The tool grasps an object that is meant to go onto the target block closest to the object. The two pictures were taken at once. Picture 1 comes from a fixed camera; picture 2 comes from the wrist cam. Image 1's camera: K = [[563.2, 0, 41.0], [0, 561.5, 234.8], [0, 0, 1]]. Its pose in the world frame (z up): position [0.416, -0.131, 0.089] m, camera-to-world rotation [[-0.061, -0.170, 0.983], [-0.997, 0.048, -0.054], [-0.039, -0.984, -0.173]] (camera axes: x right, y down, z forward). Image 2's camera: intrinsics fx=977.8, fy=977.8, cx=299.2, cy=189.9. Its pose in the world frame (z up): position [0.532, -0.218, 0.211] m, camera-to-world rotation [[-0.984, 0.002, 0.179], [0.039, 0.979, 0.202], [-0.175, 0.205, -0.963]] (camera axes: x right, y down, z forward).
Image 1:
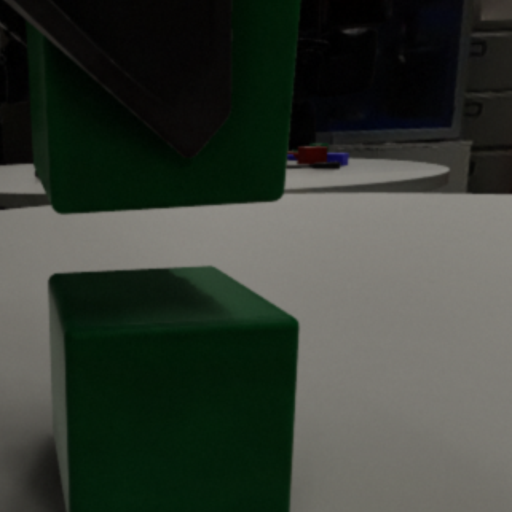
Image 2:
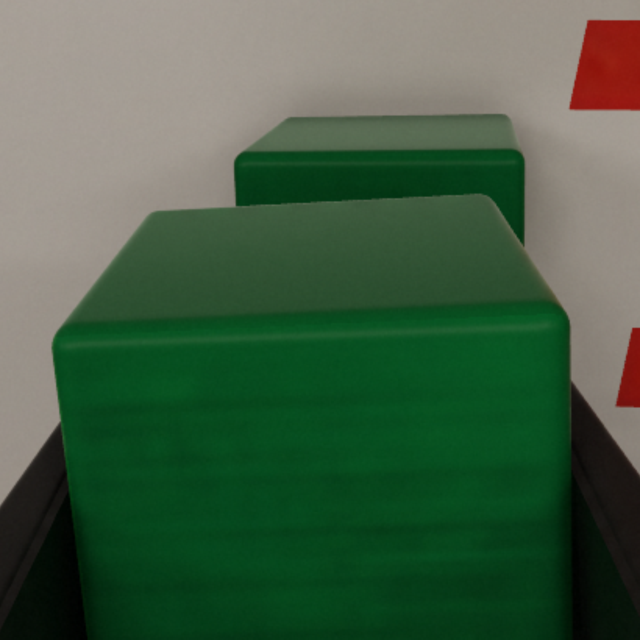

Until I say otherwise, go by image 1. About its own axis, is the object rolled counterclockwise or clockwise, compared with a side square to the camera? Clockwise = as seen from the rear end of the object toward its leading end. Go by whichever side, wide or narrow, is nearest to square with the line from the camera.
counterclockwise
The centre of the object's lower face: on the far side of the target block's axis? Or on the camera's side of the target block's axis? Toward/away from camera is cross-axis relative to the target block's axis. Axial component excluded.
far side
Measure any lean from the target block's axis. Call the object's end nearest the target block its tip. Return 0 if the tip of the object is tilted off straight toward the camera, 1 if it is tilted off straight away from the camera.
1
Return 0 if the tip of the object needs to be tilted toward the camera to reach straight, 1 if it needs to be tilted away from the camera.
0
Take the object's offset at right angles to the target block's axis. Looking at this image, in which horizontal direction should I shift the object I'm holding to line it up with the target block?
To the right.
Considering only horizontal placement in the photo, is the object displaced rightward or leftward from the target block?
It's displaced leftward.
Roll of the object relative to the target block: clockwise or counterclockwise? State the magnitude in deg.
1.3 degrees counterclockwise
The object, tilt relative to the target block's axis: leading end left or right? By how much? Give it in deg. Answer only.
1.4 degrees left
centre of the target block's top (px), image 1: [154, 290]
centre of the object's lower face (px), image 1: [140, 184]
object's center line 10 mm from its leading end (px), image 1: [141, 144]
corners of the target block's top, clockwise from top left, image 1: [48, 272], [215, 263], [300, 315], [66, 328]
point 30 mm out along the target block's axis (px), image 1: [153, 169]
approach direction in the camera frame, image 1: [0.04, 0.98, 0.17]
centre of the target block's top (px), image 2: [376, 295]
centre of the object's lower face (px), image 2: [327, 362]
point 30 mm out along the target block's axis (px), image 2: [355, 360]
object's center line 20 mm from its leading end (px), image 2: [325, 421]
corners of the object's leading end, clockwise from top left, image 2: [146, 209], [492, 191], [498, 506], [176, 518]
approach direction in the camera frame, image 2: [0.17, -0.21, 0.96]
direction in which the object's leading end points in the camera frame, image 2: [0.04, -0.21, 0.98]
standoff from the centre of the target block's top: 26.0 mm
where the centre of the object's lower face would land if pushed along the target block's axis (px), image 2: [349, 306]
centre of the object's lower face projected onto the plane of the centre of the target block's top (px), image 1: [141, 285]
